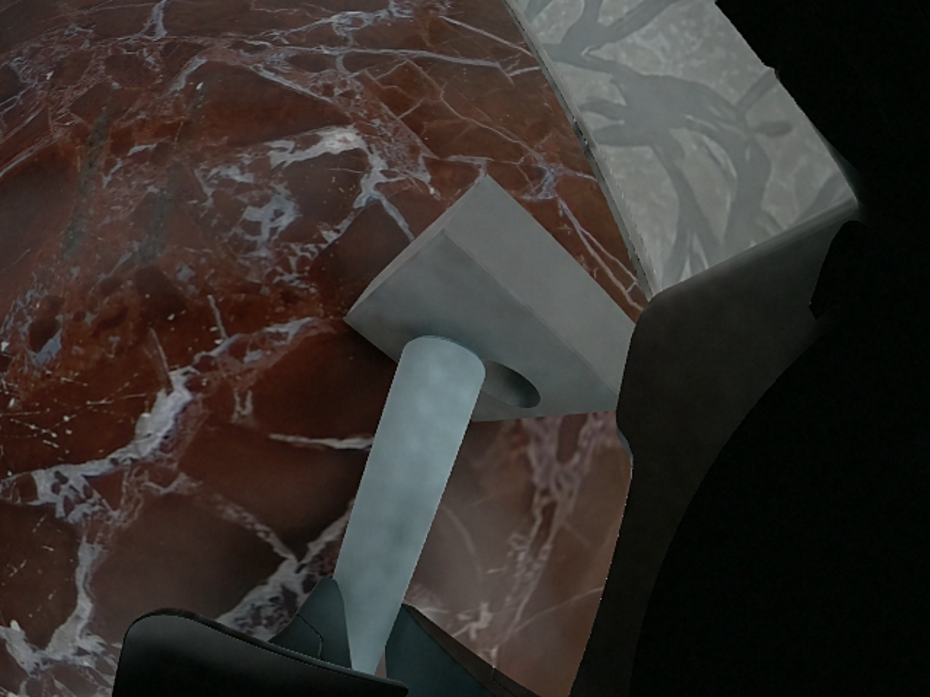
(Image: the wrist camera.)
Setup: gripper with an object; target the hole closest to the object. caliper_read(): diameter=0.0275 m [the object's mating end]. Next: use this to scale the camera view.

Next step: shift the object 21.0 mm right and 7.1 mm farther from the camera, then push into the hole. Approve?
Not yet. Tilt the object's back end 12° left and 7° farther from the camera, pivoting on its leading end. Then make that move, and guide it straight in.
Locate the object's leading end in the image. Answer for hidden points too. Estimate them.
(446, 356)
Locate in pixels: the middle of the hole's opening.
(502, 384)
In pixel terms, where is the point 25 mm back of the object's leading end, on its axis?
(423, 423)
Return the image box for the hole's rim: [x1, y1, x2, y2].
[465, 359, 540, 408]
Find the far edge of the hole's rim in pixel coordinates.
(492, 396)
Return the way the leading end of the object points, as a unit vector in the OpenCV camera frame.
[0.26, -0.80, 0.54]
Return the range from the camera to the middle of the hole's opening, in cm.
15.5 cm
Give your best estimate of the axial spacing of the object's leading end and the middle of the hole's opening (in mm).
4.3
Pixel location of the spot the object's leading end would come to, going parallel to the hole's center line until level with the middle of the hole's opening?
(452, 346)
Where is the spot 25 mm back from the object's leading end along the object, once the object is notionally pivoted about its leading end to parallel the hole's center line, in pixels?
(407, 419)
